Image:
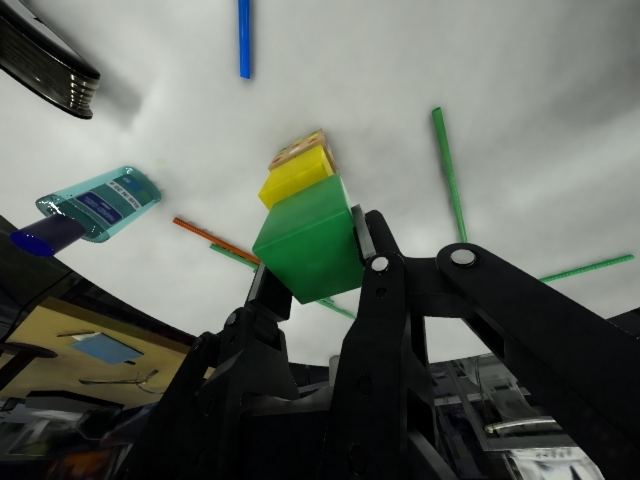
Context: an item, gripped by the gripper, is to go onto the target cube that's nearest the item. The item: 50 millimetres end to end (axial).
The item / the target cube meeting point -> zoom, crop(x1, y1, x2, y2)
crop(220, 130, 440, 350)
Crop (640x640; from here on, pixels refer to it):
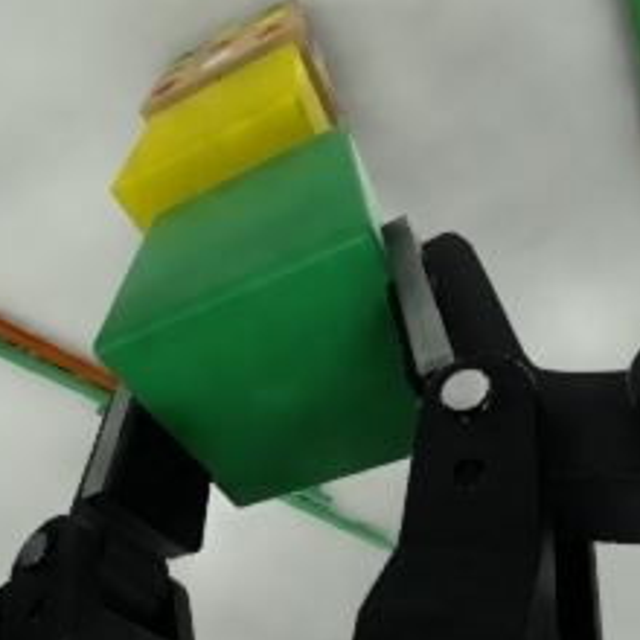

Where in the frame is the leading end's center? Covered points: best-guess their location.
(291, 255)

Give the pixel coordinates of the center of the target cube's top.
(249, 232)

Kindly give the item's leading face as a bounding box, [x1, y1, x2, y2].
[151, 119, 417, 356]

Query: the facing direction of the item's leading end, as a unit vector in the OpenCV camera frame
[0.00, -0.59, 0.81]

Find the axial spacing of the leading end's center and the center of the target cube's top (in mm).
4.8 mm

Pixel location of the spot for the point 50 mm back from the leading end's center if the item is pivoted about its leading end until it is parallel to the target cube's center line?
(293, 408)

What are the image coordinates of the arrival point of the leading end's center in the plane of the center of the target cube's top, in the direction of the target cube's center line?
(290, 245)

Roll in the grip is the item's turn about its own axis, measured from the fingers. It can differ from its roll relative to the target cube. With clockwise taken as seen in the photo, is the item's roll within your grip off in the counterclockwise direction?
No

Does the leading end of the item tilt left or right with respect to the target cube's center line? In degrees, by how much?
Right, 0.9 degrees

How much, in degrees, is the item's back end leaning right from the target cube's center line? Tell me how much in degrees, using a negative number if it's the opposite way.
-0.9

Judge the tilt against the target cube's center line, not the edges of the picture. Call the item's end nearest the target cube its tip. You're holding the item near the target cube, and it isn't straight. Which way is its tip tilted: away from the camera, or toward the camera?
away

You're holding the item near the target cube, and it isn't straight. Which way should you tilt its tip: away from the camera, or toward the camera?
toward

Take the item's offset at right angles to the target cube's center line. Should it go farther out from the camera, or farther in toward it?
Farther in toward the camera, 3.0 mm.

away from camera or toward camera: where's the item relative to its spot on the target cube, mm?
away from camera, 3.0 mm
